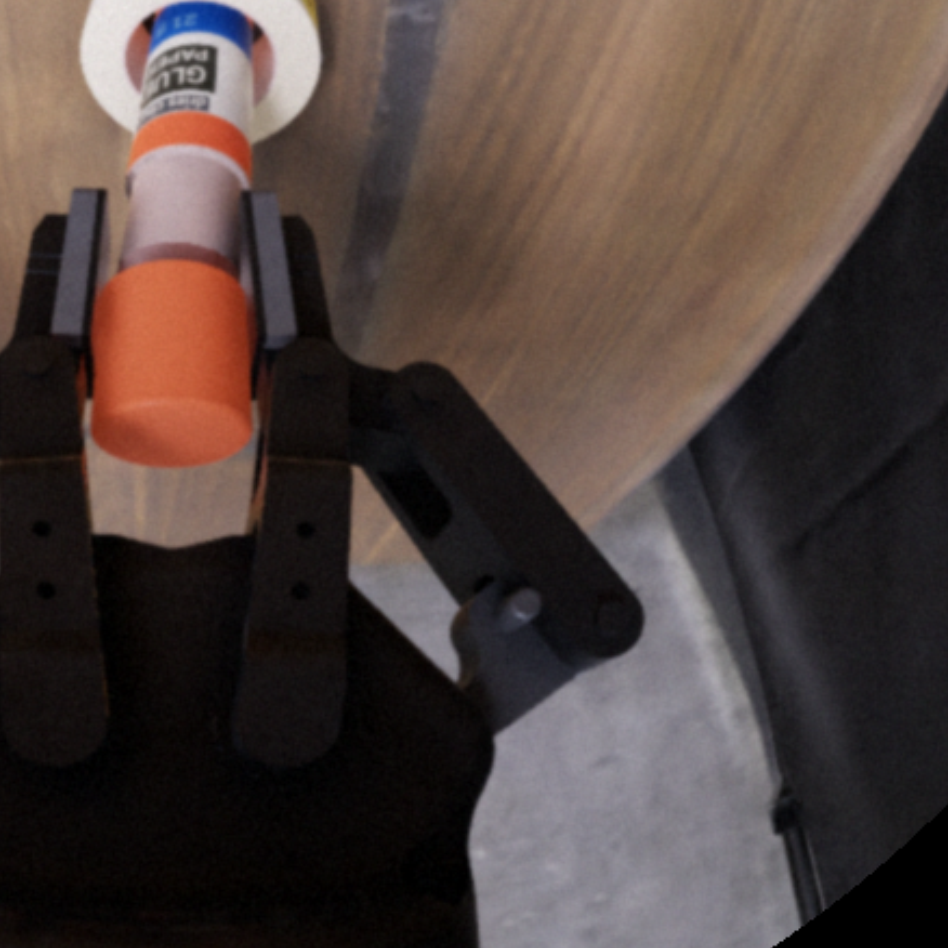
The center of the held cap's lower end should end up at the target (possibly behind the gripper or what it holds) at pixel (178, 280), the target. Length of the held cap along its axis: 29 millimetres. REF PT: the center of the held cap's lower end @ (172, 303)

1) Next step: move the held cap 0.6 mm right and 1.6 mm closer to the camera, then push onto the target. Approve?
No. That move goes the wrong way. Swing the held cap's rear end 4.8 degrees left, pivoting on its leading end. Move the held cap 0.6 mm right and 1.6 mm farther from the camera. Then slide it straight on.

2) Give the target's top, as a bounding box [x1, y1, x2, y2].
[116, 241, 240, 315]

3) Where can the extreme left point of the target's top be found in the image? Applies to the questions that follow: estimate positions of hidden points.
(116, 274)

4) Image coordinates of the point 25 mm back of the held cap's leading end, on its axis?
(171, 421)

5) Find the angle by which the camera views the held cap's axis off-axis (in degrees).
54.7 degrees

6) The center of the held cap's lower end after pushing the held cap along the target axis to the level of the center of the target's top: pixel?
(175, 275)

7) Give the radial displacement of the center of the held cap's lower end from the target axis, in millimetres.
1.7 mm
